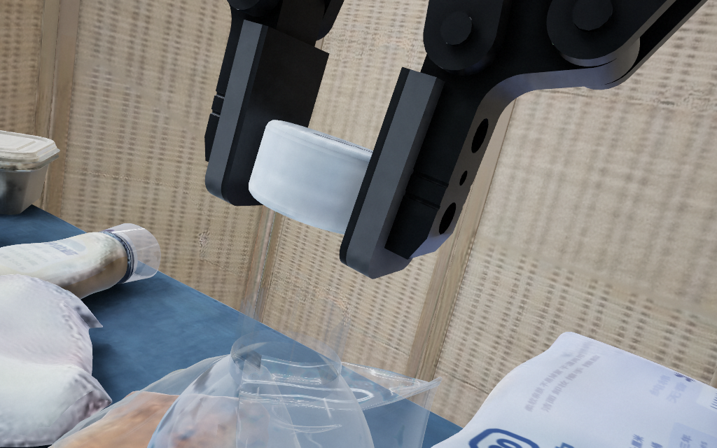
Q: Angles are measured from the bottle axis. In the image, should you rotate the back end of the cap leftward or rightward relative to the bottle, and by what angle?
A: Leftward, 7°
